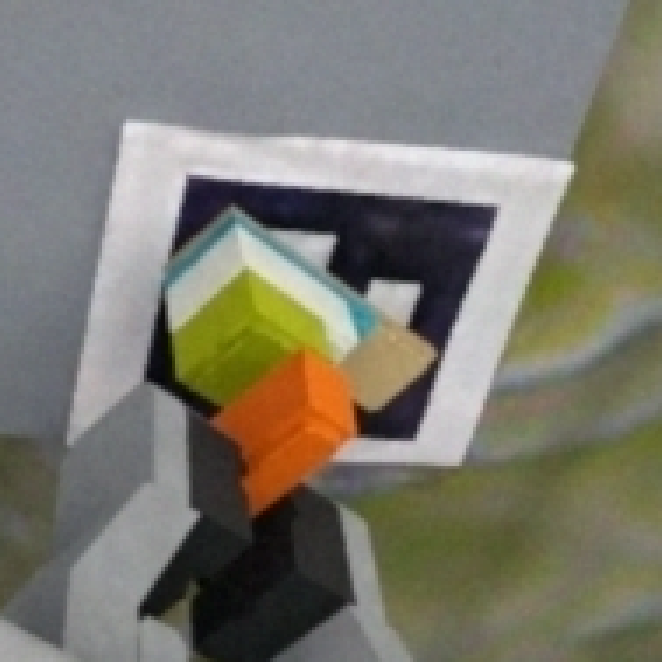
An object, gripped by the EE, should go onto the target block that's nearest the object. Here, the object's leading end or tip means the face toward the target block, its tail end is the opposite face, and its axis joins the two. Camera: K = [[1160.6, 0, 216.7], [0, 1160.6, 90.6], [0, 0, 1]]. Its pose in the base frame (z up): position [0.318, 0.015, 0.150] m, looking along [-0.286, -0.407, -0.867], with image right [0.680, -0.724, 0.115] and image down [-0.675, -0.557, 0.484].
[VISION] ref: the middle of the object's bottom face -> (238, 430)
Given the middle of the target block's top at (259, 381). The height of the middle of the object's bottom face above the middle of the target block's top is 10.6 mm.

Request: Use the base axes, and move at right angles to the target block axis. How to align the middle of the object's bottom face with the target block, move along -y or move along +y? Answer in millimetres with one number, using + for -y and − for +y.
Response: 5
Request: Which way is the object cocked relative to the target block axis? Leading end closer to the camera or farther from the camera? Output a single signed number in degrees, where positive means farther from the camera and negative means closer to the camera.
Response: 0
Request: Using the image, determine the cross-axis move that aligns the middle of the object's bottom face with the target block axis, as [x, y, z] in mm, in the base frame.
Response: [1.4, -4.6, 0.0]
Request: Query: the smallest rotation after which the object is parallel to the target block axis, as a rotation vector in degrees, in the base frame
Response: [3, 5, 0]
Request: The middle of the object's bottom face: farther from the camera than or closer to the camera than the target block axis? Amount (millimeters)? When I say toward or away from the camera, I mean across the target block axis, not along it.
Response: closer, 3 mm
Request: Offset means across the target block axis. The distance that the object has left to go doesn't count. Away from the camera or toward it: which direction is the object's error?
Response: Toward the camera.
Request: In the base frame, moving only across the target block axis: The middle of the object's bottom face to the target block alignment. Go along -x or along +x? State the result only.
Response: +x
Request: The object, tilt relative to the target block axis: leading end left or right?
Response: right
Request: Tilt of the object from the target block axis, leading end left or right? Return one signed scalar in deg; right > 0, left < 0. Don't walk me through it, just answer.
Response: 6
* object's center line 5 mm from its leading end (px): (239, 461)
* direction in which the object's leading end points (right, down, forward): [-0.02, -0.51, 0.86]
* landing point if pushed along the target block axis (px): (227, 372)
